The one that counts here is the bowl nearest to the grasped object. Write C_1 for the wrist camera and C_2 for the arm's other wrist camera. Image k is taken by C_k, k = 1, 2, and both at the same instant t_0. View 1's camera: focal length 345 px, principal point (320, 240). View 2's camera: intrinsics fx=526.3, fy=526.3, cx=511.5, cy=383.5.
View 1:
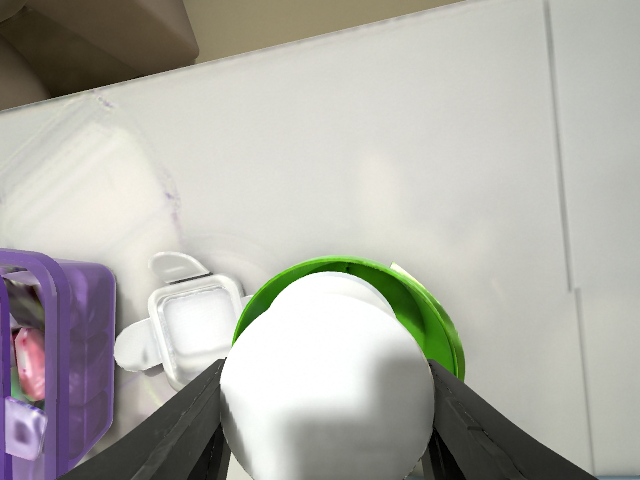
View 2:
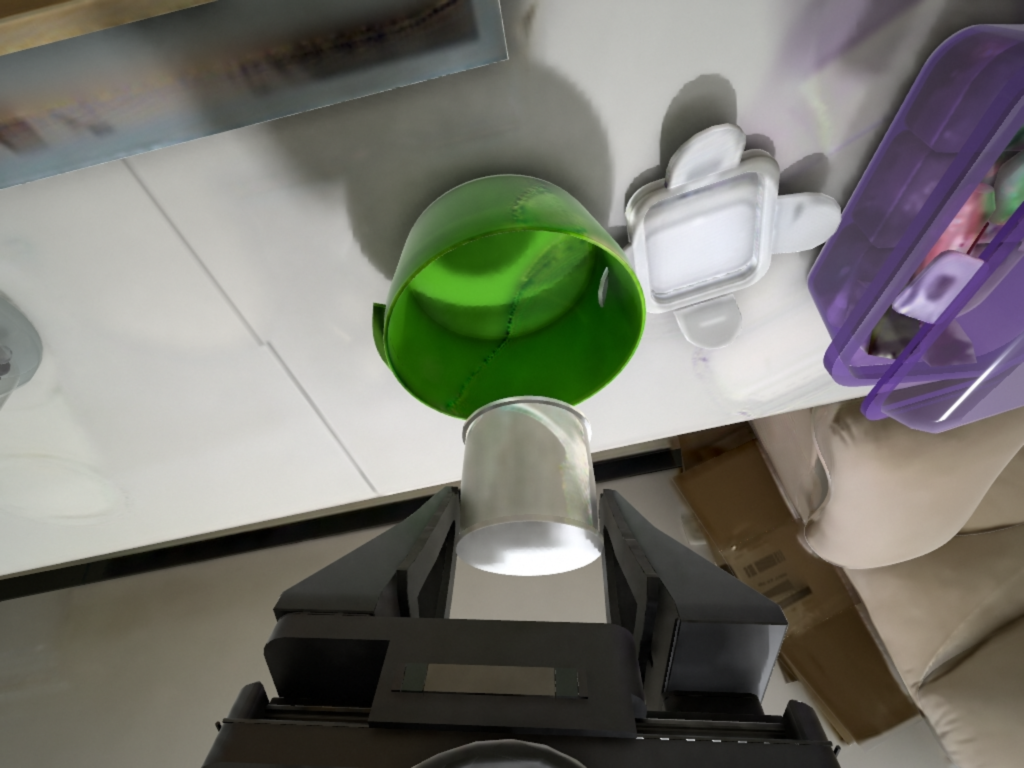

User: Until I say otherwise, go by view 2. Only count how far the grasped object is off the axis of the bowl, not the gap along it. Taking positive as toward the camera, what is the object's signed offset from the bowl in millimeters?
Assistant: -23.3 mm
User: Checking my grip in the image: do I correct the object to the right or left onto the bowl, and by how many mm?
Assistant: Right, 3.2 mm
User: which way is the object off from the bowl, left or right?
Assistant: left
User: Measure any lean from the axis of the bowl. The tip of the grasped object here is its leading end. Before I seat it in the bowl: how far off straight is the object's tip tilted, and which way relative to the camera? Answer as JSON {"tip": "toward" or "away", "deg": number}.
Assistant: {"tip": "toward", "deg": 3}
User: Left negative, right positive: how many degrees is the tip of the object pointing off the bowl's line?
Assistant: 8°
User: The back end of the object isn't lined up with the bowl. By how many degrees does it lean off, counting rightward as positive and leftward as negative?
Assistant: -8°
